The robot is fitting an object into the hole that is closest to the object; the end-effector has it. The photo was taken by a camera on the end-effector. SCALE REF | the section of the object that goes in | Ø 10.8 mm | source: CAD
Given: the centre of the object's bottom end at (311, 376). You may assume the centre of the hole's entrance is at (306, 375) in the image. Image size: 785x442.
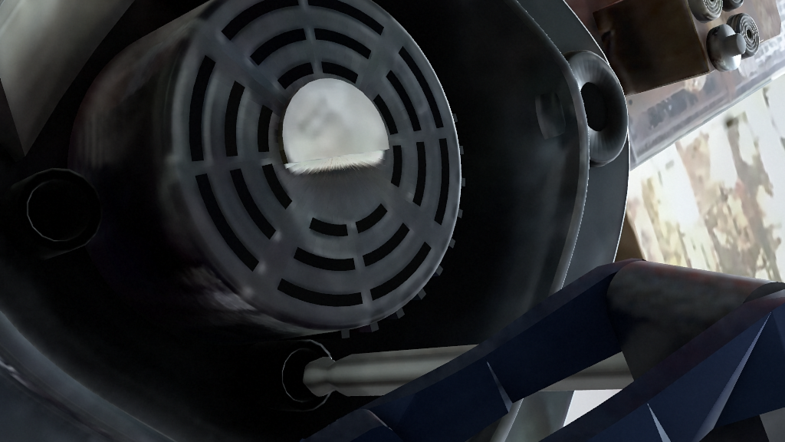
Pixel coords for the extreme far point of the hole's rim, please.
(328, 375)
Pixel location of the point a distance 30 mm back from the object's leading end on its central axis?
(386, 373)
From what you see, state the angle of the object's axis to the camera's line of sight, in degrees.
39°
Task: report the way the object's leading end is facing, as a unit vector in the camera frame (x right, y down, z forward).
[-0.69, 0.16, 0.70]
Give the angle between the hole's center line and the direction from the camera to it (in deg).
34°
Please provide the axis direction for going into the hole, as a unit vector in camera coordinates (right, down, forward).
[-0.64, 0.13, 0.76]
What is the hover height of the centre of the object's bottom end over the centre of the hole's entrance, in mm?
2.9 mm
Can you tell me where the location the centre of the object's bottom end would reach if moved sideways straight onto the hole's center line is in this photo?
(312, 375)
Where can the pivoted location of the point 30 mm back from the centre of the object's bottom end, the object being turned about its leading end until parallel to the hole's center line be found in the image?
(379, 378)
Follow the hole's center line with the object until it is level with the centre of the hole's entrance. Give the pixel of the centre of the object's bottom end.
(305, 376)
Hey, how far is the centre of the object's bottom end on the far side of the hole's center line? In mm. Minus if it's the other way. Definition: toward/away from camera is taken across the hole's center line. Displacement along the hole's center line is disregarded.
-0.1
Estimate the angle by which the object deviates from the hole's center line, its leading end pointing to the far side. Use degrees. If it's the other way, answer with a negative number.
-4
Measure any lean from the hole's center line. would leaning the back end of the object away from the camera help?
no
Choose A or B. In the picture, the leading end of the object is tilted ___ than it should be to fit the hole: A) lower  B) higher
A
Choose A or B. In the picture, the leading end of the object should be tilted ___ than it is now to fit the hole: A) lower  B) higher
B
